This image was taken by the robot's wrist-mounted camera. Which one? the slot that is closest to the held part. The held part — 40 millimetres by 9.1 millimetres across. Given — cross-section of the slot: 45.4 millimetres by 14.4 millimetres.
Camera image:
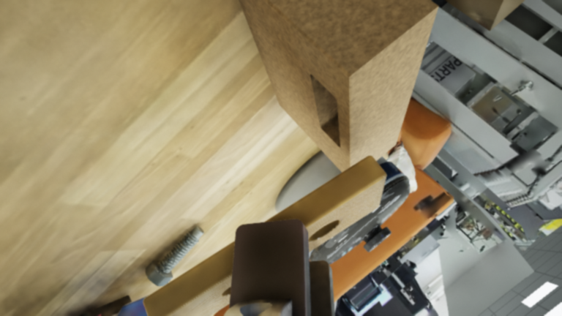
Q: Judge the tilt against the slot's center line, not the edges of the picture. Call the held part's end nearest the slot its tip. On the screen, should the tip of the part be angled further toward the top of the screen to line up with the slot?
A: Yes
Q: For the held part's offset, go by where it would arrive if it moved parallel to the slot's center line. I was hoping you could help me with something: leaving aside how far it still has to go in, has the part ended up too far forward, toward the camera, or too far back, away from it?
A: forward
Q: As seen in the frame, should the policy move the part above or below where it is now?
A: Above
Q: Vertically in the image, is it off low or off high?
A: Low
